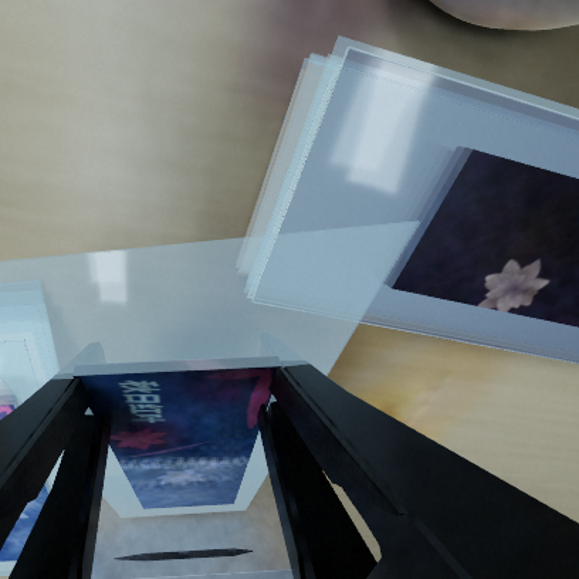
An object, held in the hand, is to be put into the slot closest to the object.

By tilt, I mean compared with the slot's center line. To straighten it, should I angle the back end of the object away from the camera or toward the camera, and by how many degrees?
Away from the camera, 18 degrees
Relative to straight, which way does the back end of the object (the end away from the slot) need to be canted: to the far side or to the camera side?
Far side
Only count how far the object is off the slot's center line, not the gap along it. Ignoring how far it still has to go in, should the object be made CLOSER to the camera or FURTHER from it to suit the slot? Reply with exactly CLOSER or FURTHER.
CLOSER
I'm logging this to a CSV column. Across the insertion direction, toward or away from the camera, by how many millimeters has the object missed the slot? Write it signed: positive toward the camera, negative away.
-19.6
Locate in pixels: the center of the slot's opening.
(183, 555)
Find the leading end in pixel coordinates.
(183, 513)
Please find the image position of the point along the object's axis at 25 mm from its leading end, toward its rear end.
(182, 504)
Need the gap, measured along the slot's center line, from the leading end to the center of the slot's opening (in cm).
0.15
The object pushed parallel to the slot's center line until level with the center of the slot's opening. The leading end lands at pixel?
(183, 515)
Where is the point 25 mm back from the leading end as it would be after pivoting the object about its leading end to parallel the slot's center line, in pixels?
(182, 488)
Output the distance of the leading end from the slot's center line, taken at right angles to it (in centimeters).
1.96
